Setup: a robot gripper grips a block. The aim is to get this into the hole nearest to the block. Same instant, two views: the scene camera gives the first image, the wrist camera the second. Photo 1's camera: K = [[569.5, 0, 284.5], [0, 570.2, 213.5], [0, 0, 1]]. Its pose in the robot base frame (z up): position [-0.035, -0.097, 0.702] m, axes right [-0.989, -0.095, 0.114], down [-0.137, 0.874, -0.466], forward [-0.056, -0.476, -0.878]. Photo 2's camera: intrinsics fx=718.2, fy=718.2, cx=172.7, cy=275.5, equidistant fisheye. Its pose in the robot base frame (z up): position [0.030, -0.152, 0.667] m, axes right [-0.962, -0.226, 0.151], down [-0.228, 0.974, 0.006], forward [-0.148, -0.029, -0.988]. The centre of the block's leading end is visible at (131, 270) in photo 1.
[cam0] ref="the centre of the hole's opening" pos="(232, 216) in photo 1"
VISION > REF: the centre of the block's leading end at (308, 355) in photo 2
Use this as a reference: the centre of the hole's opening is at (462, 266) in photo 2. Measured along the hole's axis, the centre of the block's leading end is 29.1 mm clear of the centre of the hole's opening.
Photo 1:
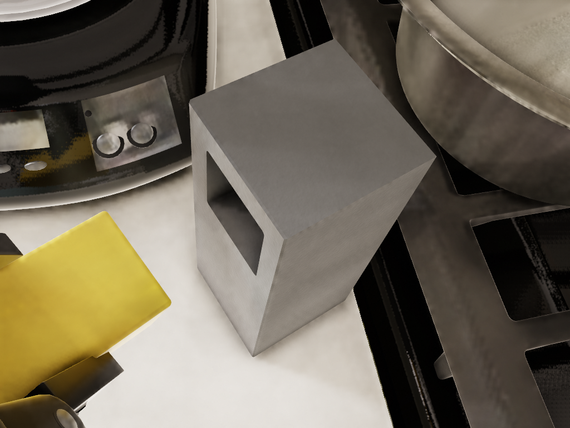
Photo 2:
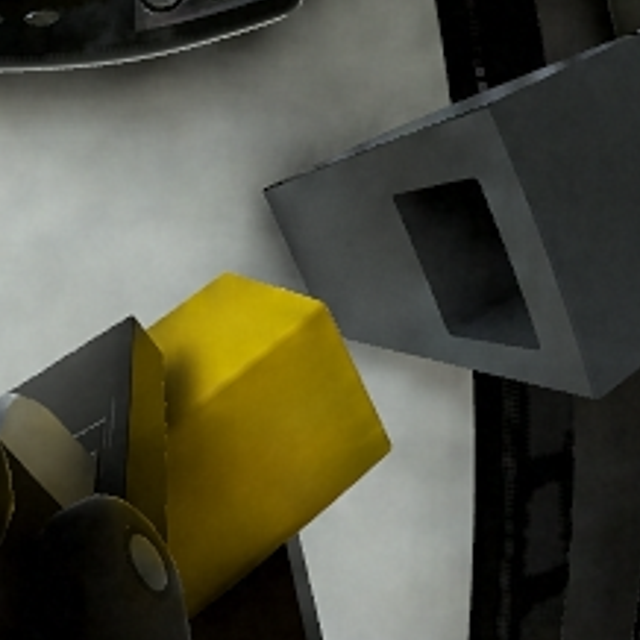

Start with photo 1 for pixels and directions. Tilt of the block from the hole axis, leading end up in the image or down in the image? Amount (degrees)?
up, 5°
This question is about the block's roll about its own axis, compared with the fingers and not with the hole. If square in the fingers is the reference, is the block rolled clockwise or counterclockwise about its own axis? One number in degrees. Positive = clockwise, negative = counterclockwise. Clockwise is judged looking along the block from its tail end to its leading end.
1
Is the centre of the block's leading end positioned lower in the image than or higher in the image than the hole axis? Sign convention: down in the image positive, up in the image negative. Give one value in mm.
0.4
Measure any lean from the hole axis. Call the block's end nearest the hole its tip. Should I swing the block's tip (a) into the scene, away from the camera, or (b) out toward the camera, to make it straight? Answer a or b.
b
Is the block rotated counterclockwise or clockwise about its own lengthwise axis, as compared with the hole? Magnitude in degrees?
clockwise, 14°
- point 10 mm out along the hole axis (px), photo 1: (199, 233)
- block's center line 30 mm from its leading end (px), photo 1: (16, 343)
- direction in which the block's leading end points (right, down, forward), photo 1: [0.71, -0.49, 0.50]
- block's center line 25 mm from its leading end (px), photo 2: (173, 462)
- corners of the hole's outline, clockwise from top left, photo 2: (390, 195), (477, 176), (542, 351), (448, 335)
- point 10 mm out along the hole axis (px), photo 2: (412, 294)
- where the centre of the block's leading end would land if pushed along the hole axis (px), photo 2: (463, 268)
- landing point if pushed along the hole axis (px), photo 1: (233, 217)
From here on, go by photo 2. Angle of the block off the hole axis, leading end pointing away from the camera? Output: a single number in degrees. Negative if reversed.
5
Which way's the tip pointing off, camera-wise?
Away from the camera.
